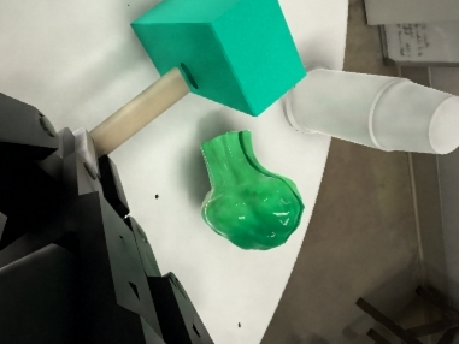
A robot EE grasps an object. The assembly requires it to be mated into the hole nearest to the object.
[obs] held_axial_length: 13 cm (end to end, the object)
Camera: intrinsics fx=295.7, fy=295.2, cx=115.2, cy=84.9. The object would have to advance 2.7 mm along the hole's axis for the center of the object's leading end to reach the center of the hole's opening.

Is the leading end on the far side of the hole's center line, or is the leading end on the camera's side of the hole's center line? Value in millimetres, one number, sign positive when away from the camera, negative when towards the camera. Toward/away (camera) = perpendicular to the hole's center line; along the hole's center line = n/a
+0.4

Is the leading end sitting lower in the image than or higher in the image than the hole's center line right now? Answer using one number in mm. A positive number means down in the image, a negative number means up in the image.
-0.6
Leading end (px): (183, 78)
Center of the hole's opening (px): (189, 76)
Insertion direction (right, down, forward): [0.79, -0.59, 0.14]
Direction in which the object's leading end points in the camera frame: [0.79, -0.59, 0.15]
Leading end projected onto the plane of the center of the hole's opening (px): (188, 75)
